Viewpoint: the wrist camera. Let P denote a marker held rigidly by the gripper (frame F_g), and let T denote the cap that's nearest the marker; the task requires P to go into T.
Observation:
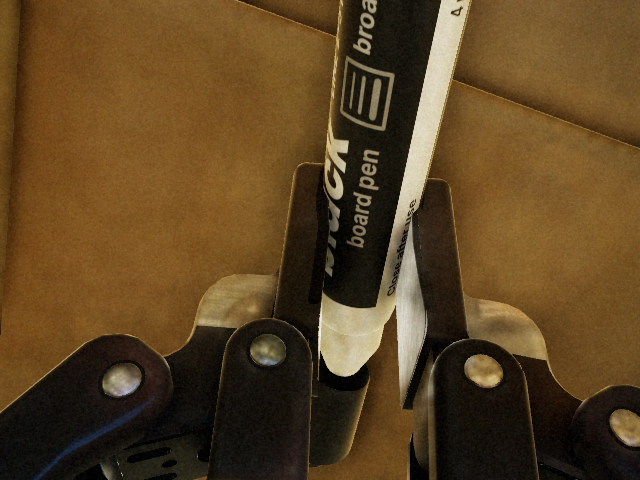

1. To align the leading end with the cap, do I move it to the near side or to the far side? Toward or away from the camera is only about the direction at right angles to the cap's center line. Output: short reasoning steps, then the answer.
Leading end at (343, 361), cap at (339, 369)
Gap along the axis ≈ 6.5 mm
Pushed straight in, it lands at (335, 382)
Its miss has a component of 13.1 px to the near side
Scale that way ≈ 2.85 px/mm
Offset = 13.1 / 2.85 = 4.6 mm
Answer: Far side

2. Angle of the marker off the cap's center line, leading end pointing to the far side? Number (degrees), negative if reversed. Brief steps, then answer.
If it were straight, the marker would be seen about 50° from end-on
It's seen about 37° from end-on
Its back end leans 50 - 37 = 13° to the near side, so its leading end points to the far side
Answer: 13

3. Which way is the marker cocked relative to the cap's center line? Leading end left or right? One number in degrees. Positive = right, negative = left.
6
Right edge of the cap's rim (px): (368, 380)
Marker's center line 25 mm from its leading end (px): (355, 287)
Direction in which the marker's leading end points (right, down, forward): [-0.08, 0.72, 0.68]
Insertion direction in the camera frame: [-0.25, 0.82, 0.51]
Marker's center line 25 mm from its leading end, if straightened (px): (374, 274)
